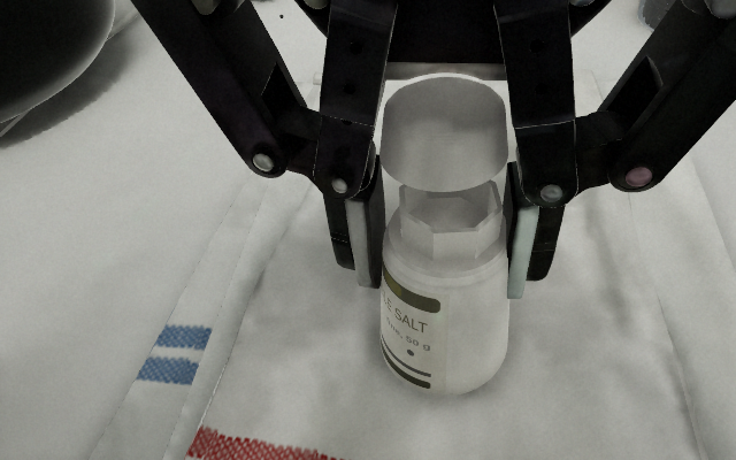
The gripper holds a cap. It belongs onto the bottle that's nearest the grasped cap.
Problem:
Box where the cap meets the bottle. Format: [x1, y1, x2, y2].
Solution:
[360, 50, 590, 280]
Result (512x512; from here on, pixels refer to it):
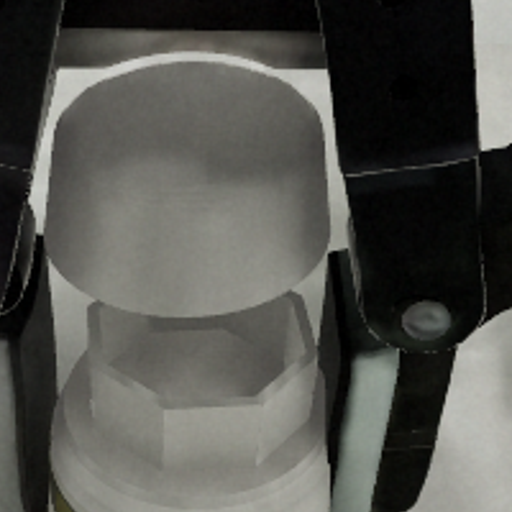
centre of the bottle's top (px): [199, 330]
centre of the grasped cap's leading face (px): [185, 224]
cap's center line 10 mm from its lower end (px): [187, 149]
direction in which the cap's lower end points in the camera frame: [0.07, 0.73, 0.68]
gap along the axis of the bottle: 11.4 mm
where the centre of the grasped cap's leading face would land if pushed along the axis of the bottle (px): [181, 300]
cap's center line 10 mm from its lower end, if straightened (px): [188, 149]
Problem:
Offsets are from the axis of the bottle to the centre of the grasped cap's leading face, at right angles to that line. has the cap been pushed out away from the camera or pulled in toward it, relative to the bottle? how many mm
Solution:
pushed out away from the camera, 5.3 mm
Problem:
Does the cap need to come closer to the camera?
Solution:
Yes.
